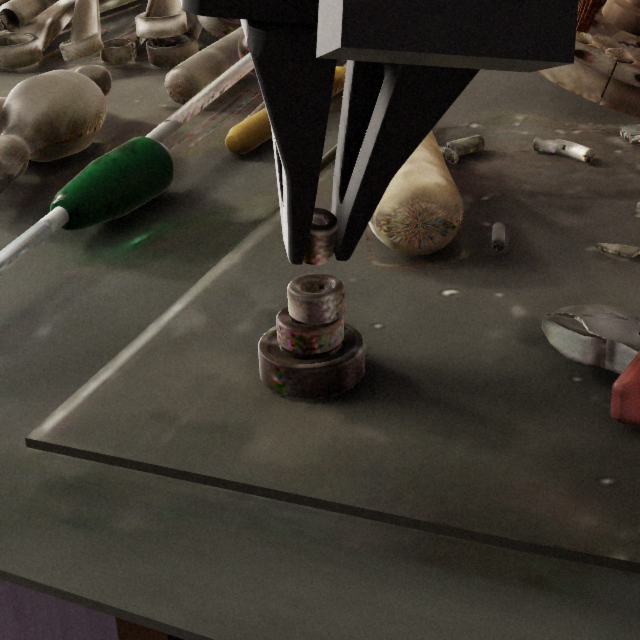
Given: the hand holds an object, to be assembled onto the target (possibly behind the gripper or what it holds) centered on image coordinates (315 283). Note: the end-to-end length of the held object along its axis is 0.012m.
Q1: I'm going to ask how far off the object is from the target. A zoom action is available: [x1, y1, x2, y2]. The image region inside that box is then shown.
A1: [240, 180, 390, 330]
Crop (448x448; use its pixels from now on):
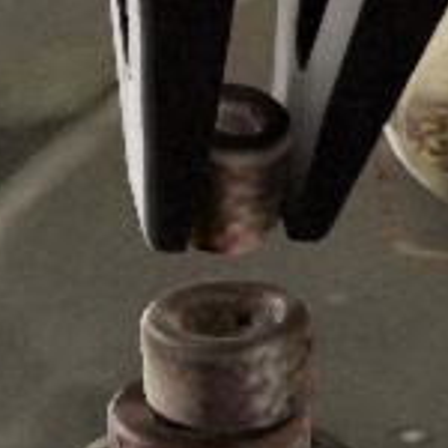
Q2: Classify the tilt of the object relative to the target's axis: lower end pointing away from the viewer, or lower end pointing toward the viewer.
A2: away
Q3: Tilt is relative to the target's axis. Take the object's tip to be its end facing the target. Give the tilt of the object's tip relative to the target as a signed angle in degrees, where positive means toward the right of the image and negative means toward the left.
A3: -10.1°
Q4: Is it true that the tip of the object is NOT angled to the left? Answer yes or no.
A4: no
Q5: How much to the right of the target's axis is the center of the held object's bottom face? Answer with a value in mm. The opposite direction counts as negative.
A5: -0.4
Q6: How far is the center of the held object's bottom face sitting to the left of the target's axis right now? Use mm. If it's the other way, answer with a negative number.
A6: 0.4
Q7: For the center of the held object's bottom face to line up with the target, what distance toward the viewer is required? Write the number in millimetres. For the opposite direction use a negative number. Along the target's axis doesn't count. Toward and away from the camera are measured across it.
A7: 2.7
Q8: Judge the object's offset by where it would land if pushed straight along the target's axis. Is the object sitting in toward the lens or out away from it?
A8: out
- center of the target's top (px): [226, 310]
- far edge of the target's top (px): [224, 273]
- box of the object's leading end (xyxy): [157, 183, 277, 260]
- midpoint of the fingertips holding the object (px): [227, 220]
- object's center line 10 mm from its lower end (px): [232, 135]
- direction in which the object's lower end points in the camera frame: [-0.14, 0.75, 0.65]
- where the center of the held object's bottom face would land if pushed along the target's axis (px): [221, 298]
